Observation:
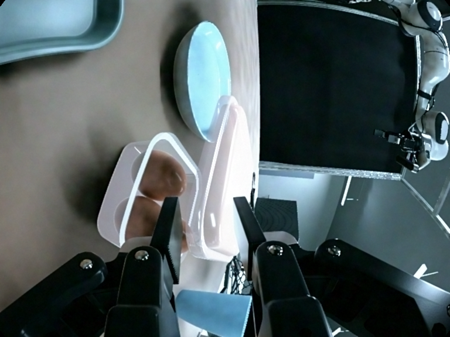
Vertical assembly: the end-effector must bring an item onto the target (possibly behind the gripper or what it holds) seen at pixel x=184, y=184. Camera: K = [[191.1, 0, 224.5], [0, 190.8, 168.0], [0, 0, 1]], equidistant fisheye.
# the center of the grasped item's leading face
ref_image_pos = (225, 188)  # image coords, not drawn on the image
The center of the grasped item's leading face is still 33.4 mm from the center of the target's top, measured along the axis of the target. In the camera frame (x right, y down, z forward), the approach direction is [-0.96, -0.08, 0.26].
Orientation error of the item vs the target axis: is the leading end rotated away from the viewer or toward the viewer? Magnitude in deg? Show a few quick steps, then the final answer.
If it were straight, the item would be seen about 76° from end-on
It's seen about 76° from end-on
Its rear end leans 76 - 76 = 0°
Answer: 0°
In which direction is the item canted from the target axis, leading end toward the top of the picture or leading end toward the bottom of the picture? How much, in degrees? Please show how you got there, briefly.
Leading end at (225, 188)
10 mm back along its center line: (239, 189)
If it were straight, that would be at (239, 189)
The difference has a component of 0.2 px toward the top of the picture
At about 1.45 px/mm, that's 0.2 / 1.45 = 0.1 mm
Its rear end leans asin(0.1 / 10) = 1° that way, so its leading end points toward the bottom of the picture
Answer: 1° down
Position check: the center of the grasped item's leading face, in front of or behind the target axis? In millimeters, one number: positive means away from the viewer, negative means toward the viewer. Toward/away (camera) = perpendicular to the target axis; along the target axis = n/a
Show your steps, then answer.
Leading end at (225, 188), target at (184, 184)
Gap along the axis ≈ 33.4 mm
Pushed straight on, it lands at (183, 183)
Its miss has a component of 1.6 px toward the viewer
Scale that way ≈ 0.59 px/mm
Offset = 1.6 / 0.59 = 2.7 mm
Answer: -2.7
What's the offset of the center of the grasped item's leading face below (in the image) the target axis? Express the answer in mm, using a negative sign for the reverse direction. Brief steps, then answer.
Leading end at (225, 188), target at (184, 184)
Gap along the axis ≈ 33.4 mm
Pushed straight on, it lands at (183, 183)
Its miss has a component of 0.8 px toward the top of the picture
Scale that way ≈ 1.31 px/mm
Offset = 0.8 / 1.31 = 0.6 mm
Answer: -0.6
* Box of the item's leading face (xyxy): [175, 80, 243, 263]
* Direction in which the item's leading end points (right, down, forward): [-0.96, -0.06, 0.26]
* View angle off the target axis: 63°
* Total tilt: 1°
